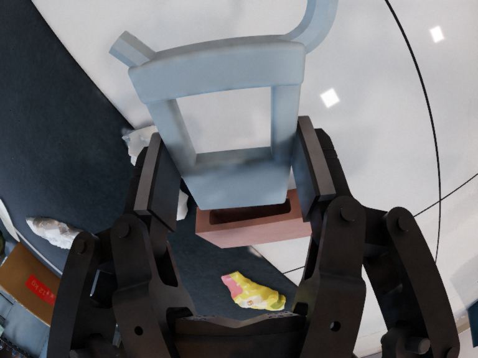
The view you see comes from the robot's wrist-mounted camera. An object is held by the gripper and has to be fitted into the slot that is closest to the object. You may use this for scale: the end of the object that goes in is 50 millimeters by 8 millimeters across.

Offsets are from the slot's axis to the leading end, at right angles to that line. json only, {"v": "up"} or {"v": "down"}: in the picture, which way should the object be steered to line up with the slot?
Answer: {"v": "down"}
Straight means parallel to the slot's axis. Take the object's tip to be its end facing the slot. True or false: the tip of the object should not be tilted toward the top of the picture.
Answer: False
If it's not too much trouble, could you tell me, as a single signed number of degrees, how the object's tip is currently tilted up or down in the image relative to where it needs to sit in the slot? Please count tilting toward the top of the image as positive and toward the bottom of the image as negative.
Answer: -3.0°
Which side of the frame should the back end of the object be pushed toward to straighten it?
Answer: Left
